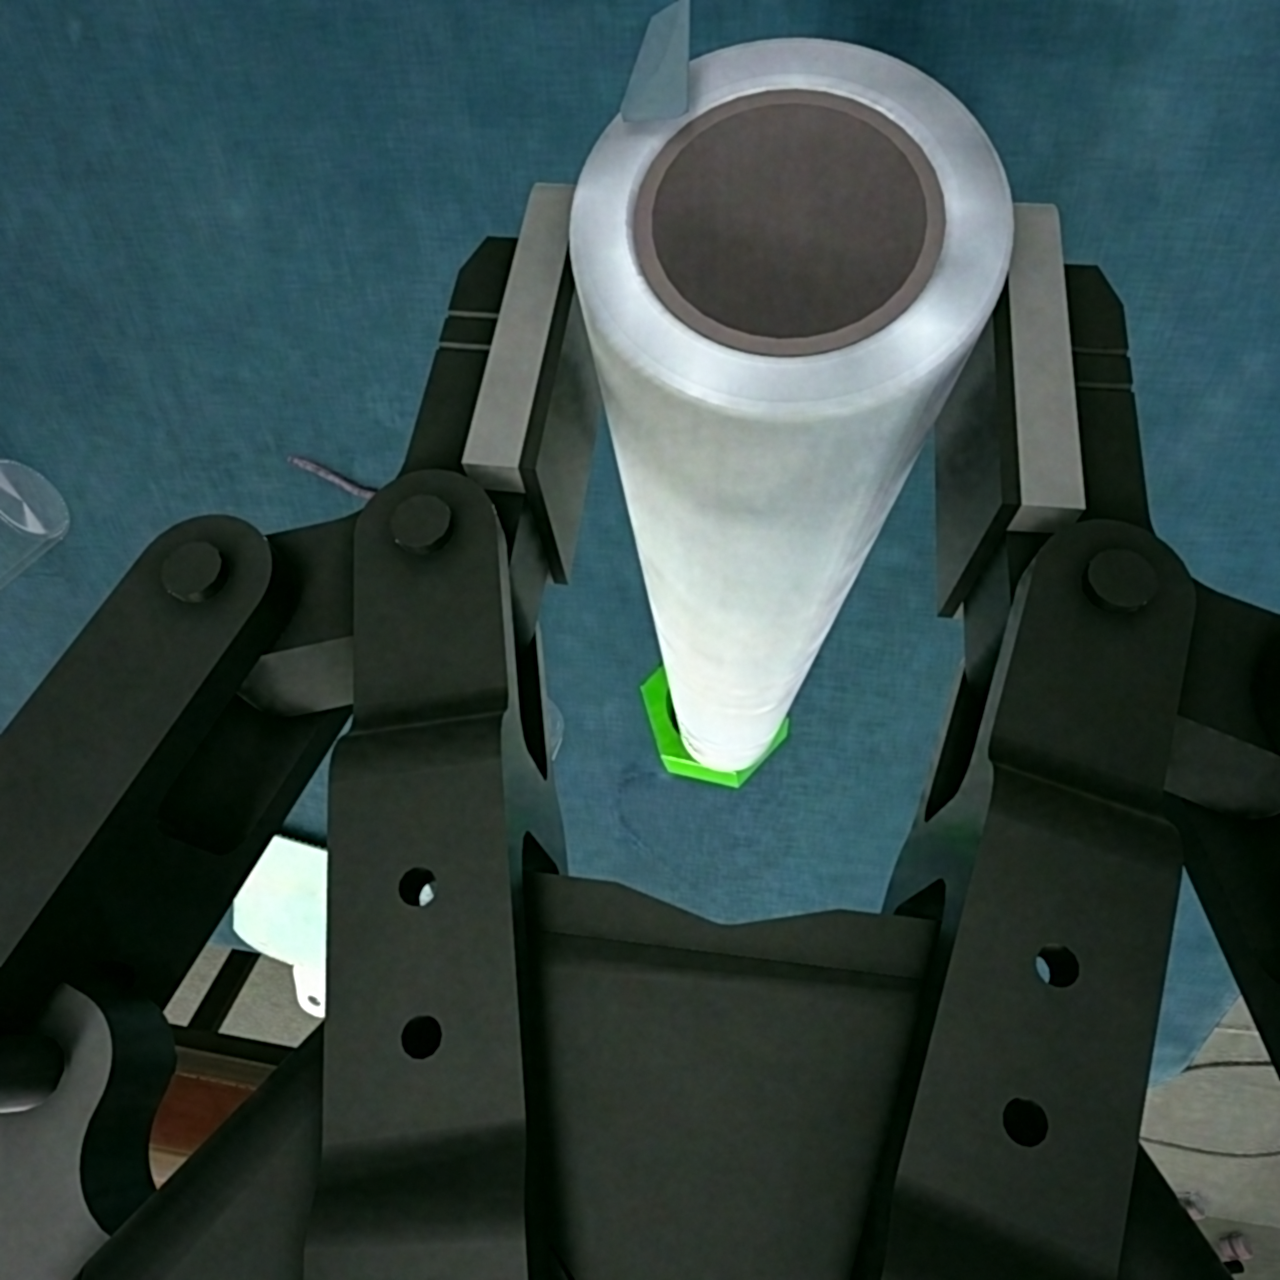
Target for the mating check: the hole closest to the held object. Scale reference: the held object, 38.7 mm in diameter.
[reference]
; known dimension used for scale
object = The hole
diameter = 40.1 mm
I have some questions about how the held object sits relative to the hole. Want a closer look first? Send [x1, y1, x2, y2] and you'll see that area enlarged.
[580, 520, 920, 860]
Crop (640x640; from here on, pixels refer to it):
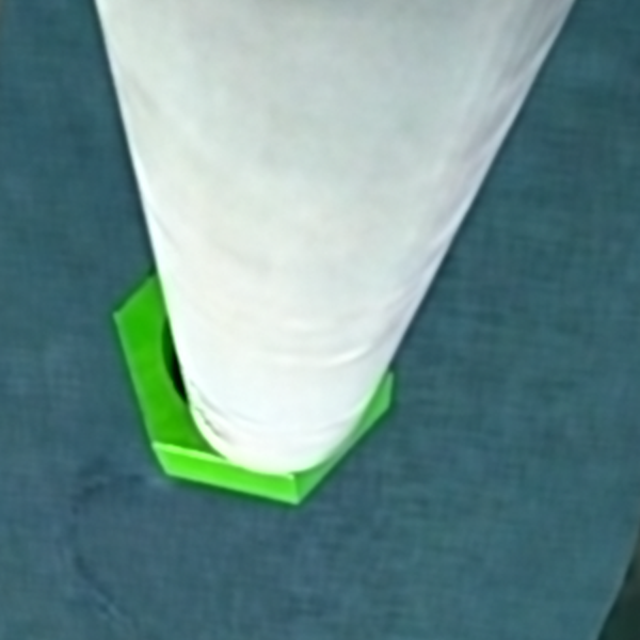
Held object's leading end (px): (276, 384)
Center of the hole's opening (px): (251, 342)
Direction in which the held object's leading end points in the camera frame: [0.08, 0.24, 0.97]
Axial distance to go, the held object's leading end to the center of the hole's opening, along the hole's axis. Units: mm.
Unclear from nearly end-on: probably 0 to 16 mm. A side view would help.
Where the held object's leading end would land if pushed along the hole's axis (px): (277, 388)
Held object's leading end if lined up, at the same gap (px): (250, 337)
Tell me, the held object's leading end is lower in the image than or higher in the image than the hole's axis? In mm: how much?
Lower, 10.8 mm
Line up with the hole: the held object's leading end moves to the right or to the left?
Left
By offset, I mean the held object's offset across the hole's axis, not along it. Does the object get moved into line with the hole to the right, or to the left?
left
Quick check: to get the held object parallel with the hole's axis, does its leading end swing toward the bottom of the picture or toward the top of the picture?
Down
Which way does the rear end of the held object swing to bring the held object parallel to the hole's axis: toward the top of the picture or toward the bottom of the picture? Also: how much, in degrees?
Up, 5 degrees
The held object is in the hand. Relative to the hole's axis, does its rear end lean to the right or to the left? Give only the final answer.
Right
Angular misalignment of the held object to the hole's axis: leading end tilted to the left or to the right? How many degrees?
Left, 3 degrees
